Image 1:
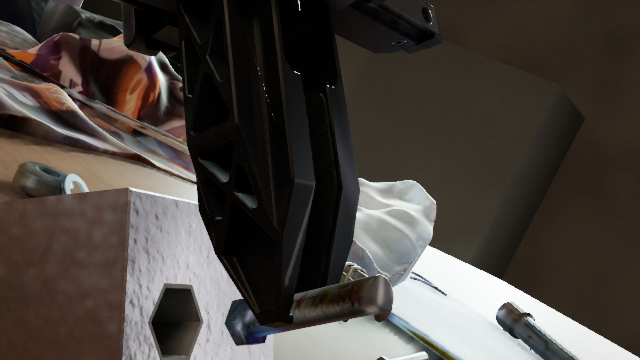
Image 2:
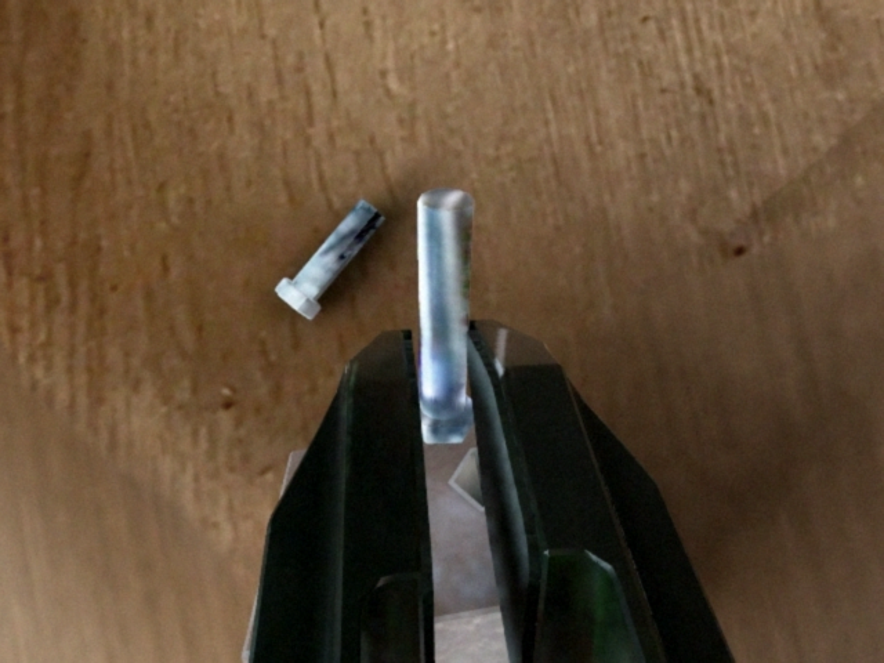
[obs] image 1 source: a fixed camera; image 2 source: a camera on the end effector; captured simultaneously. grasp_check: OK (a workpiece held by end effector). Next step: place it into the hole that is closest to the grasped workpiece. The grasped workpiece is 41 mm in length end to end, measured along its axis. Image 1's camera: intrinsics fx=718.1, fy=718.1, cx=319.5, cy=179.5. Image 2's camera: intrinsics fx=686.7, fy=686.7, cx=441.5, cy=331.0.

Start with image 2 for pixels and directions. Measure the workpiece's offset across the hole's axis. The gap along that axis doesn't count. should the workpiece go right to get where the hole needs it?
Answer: yes
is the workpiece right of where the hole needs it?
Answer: no
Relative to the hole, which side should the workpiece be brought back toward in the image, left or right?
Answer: Right
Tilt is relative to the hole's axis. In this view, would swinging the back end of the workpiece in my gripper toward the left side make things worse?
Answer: No
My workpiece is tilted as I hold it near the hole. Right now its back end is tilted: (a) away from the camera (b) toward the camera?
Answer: b
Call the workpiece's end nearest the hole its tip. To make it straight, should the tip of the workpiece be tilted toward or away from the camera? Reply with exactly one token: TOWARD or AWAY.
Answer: TOWARD
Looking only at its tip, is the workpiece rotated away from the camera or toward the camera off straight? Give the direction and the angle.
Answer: Away from the camera, 10°
